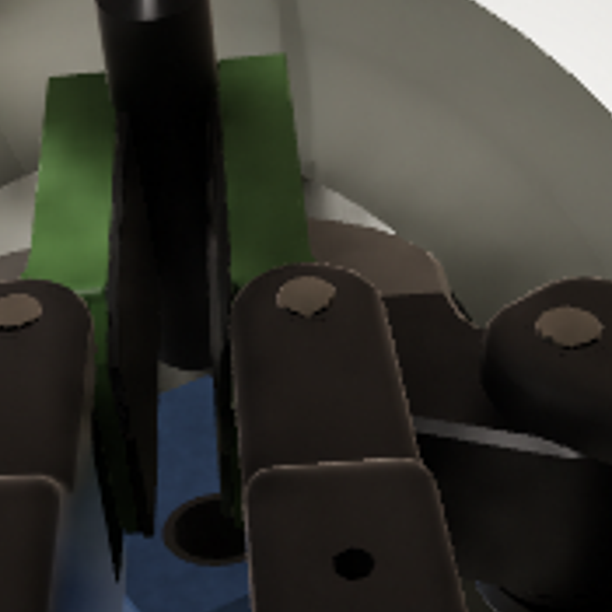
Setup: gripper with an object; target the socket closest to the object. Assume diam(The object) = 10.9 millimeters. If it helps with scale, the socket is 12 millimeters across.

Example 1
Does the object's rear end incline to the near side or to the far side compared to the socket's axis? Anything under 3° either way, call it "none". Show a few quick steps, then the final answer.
If it were straight, the object would be seen about 59° from end-on
It's seen about 44° from end-on
Its rear end leans 59 - 44 = 15° to the near side, so its leading end points to the far side
Answer: near side
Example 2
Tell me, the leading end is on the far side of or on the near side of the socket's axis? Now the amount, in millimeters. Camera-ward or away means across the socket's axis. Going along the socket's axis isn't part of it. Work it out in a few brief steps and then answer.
Leading end at (197, 353), socket at (219, 528)
Gap along the axis ≈ 26.2 mm
Pushed straight in, it lands at (219, 530)
Its miss has a component of 2.4 px to the near side
Scale that way ≈ 4.98 px/mm
Offset = 2.4 / 4.98 = 0.5 mm
Answer: 0.5 mm to the near side
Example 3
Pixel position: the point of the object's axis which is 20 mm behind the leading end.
(181, 226)
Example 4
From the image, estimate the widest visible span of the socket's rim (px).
96
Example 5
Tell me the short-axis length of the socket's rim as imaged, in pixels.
60
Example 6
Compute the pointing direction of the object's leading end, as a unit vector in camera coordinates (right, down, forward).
[0.13, 0.74, 0.66]
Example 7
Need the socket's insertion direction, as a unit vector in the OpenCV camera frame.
[0.14, 0.89, 0.44]
